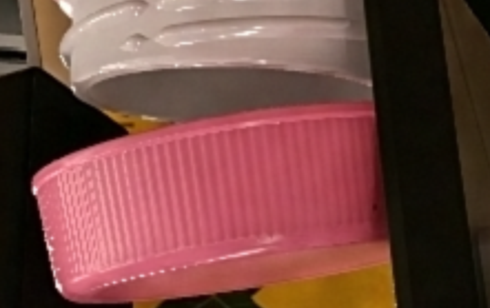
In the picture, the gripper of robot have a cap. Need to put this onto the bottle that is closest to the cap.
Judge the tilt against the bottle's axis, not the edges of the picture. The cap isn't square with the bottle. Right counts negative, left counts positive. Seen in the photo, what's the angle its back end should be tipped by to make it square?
11°
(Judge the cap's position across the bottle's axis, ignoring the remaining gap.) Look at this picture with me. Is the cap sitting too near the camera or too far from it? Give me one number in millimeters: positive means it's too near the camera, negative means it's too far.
+4.7 mm
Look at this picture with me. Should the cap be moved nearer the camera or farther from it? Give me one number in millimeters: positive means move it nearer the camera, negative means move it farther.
-4.7 mm
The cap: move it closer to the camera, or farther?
Farther
